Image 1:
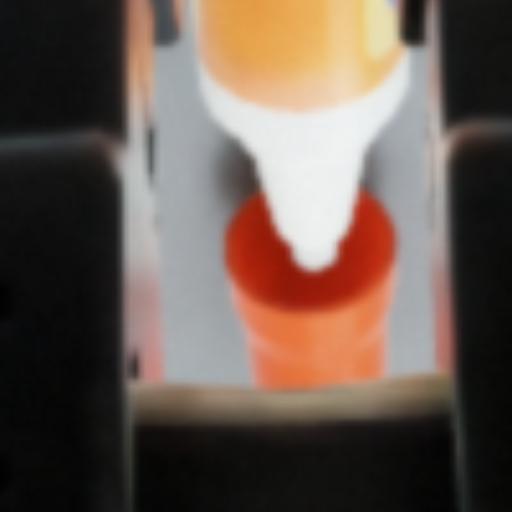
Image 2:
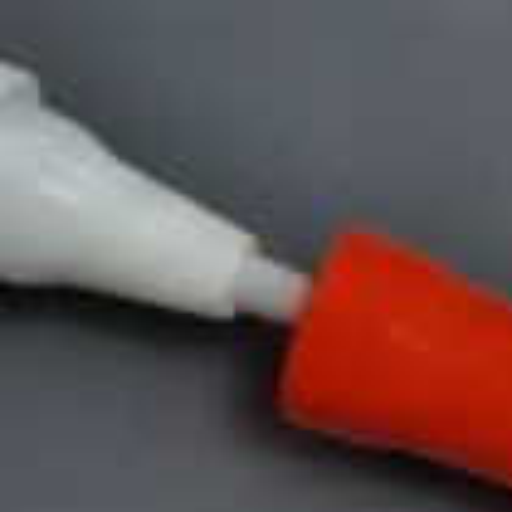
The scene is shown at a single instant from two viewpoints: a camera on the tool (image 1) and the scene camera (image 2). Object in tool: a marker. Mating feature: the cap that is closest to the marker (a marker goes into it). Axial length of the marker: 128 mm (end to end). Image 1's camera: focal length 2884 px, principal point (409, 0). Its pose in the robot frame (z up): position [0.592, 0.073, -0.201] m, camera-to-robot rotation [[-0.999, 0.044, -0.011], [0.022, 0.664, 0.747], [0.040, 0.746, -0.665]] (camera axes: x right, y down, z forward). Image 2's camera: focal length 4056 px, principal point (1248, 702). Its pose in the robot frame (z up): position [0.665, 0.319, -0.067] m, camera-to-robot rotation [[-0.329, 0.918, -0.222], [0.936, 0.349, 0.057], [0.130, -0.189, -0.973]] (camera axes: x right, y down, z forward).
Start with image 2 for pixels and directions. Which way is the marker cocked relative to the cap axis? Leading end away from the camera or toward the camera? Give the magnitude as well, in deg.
0 degrees
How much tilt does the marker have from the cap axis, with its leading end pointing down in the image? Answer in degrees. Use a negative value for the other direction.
0
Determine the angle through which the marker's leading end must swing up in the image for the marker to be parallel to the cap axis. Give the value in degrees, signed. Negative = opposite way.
0
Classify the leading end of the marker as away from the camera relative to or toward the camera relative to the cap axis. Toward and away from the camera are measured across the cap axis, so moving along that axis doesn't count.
Toward
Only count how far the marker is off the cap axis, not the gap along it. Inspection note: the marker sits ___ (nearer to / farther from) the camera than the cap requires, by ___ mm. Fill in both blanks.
Nearer to, 2 mm
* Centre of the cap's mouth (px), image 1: (310, 243)
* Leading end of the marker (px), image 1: (314, 256)
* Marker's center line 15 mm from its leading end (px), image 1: (308, 143)
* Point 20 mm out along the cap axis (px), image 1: (299, 89)
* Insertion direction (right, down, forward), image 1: [0.01, 0.66, 0.75]
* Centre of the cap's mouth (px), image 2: (320, 322)
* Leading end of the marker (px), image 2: (311, 306)
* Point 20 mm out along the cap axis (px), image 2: (48, 218)
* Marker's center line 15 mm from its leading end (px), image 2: (106, 226)
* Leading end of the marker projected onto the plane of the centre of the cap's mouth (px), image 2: (320, 309)
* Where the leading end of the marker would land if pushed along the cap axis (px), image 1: (315, 261)
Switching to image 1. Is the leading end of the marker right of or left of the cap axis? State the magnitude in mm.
0 mm
